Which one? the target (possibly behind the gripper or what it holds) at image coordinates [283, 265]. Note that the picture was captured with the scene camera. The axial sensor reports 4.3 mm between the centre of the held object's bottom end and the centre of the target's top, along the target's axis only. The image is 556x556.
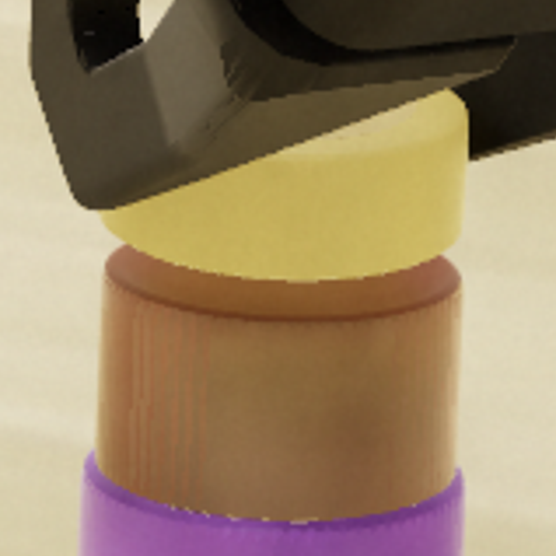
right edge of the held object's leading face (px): (463, 226)
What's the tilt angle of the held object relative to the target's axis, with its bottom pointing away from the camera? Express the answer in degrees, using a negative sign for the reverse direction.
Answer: 4
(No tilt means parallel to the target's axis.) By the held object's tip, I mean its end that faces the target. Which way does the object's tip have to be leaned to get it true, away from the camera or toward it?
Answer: Toward
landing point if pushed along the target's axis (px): (278, 268)
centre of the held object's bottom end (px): (280, 217)
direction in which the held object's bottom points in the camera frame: [-0.06, 0.94, 0.34]
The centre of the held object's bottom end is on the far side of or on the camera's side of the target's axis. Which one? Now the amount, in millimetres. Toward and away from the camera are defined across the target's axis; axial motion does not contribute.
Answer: 0.9 mm to the camera's side
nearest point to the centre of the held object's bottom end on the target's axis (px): (285, 215)
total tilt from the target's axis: 4 degrees
